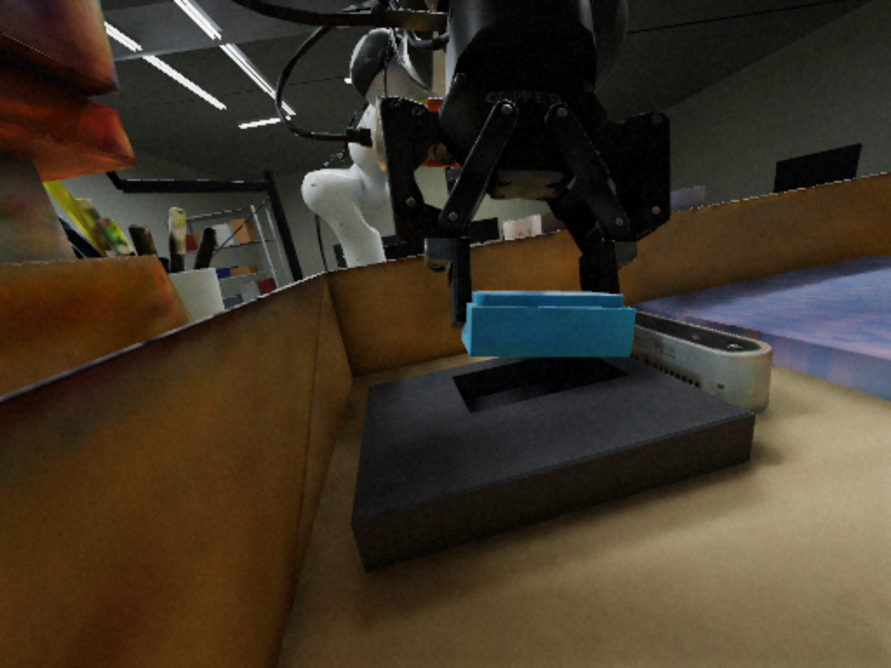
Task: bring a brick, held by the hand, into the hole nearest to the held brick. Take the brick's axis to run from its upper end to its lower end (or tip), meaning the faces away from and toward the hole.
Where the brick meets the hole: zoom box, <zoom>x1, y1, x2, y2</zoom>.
<zoom>380, 200, 720, 540</zoom>
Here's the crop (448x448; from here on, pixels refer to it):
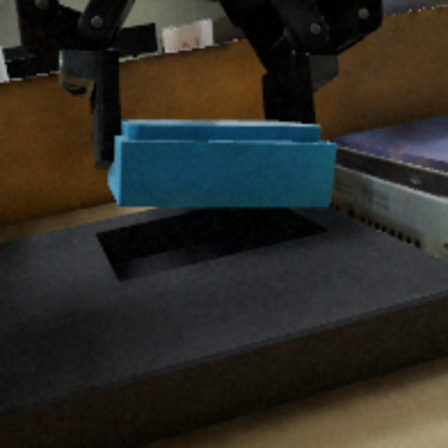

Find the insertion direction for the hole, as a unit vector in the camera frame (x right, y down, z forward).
[0.16, 0.94, 0.29]

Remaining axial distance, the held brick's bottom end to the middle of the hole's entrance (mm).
13.5 mm

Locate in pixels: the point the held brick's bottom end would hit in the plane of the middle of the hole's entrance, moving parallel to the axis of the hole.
(211, 231)

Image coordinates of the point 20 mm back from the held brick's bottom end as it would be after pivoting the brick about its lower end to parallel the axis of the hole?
(203, 136)

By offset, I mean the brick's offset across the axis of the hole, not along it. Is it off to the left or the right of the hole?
right

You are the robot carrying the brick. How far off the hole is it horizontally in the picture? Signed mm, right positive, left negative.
+3.1 mm

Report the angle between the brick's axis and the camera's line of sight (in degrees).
78°

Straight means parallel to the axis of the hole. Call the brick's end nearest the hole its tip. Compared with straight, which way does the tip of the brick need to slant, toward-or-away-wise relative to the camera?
Away from the camera

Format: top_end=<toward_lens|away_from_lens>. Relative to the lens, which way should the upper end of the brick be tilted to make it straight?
top_end=toward_lens

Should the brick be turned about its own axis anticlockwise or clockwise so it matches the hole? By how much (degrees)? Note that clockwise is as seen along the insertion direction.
Anticlockwise, 7°

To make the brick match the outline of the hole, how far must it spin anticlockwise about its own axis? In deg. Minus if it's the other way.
7

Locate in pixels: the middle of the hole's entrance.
(201, 232)

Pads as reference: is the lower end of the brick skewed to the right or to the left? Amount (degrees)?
0°

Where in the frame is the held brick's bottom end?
(208, 195)

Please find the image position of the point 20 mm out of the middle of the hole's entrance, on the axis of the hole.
(196, 177)

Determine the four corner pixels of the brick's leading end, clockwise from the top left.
(108, 184), (277, 185), (330, 207), (119, 207)

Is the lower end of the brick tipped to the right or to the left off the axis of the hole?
Left

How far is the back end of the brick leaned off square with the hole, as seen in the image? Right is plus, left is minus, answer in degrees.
8°
